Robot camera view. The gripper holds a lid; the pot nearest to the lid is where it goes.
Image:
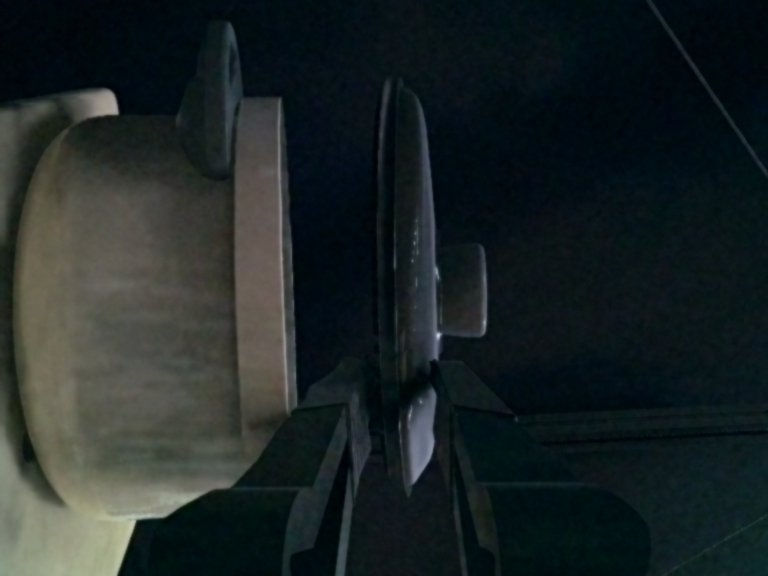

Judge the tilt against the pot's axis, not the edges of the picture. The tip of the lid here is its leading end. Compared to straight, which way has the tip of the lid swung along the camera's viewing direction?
Away from the camera

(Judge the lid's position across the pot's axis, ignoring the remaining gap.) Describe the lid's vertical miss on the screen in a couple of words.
Too far up

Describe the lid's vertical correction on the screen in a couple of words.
Move it down

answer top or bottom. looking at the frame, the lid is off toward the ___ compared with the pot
top
